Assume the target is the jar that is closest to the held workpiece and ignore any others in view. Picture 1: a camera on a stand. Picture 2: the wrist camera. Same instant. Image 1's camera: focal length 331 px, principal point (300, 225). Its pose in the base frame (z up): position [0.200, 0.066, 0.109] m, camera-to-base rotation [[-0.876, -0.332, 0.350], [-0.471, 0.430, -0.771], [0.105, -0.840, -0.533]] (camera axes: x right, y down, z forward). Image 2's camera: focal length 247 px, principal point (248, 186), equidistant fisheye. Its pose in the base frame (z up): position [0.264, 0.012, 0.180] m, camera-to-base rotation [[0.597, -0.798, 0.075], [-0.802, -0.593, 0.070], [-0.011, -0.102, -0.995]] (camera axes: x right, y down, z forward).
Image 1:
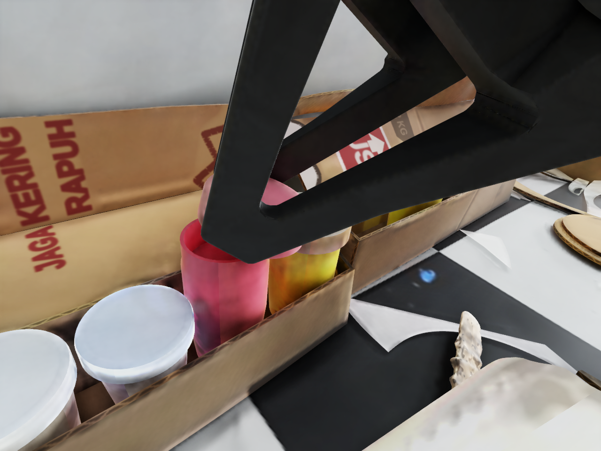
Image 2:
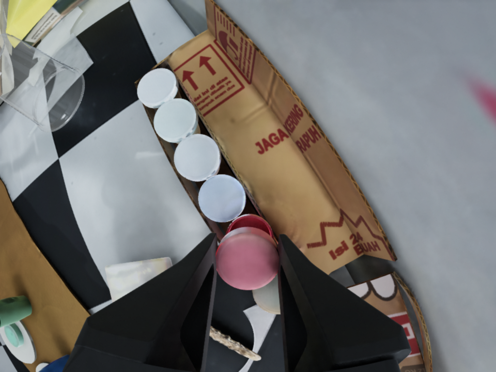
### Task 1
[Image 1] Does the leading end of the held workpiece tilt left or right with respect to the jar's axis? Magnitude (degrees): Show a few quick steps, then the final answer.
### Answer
Leading end at (252, 223)
10 mm back along its center line: (262, 193)
If it were straight, that would be at (253, 192)
The difference has a component of 9.3 px right
At about 3.77 px/mm, that's 9.3 / 3.77 = 2.5 mm
Its back end leans asin(2.5 / 10) = 14° that way, so its leading end points left
Answer: 14 deg left
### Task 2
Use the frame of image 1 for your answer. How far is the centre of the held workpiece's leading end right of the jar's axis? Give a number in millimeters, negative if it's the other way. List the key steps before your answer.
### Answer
Leading end at (252, 223), jar at (225, 235)
Gap along the axis ≈ 4.4 mm
Pushed straight on, it lands at (252, 236)
Its miss has a component of 26.2 px right
Scale that way ≈ 3.53 px/mm
Offset = 26.2 / 3.53 = 7.4 mm
Answer: +7.4
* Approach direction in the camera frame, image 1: [-0.11, 0.84, 0.53]
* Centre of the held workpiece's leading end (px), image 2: (247, 255)
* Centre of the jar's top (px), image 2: (249, 239)
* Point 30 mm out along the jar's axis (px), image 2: (249, 248)
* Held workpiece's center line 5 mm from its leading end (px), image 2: (247, 259)
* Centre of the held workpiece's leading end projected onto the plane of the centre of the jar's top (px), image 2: (247, 254)
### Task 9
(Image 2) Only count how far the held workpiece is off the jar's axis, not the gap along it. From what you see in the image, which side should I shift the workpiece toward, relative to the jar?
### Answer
The right
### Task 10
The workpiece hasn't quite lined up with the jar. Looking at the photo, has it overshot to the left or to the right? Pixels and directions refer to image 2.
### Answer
It has overshot to the left.
